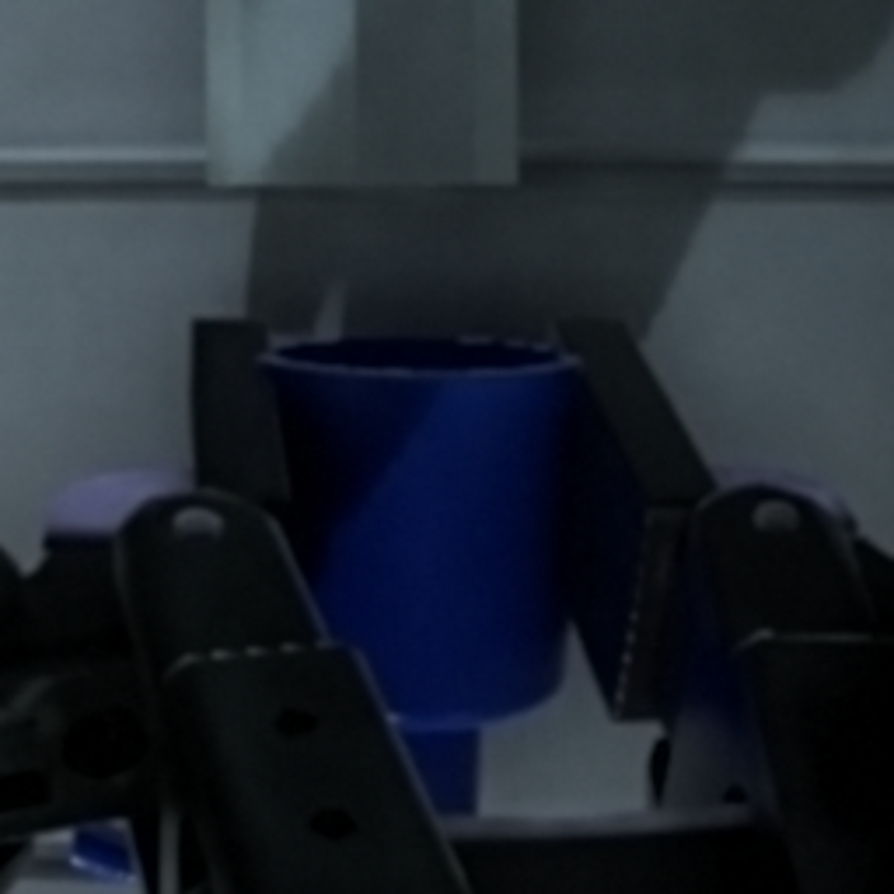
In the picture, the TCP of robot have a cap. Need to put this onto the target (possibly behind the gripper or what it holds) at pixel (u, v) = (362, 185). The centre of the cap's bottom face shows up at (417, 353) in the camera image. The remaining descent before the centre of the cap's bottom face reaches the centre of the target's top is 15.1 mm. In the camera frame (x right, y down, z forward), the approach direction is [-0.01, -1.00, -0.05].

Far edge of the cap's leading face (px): (415, 336)
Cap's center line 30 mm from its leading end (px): (409, 674)
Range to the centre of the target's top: 15.1 cm
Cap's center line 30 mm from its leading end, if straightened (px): (413, 676)
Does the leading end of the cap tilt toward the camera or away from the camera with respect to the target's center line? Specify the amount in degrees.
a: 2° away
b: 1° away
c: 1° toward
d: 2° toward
d
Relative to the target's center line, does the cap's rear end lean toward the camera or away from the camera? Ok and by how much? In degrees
Away, 2°
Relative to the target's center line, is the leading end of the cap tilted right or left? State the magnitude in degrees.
Right, 1°
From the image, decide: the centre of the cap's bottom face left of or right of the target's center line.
Right
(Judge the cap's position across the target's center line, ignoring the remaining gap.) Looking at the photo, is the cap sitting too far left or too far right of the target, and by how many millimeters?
Too far right, 4.7 mm
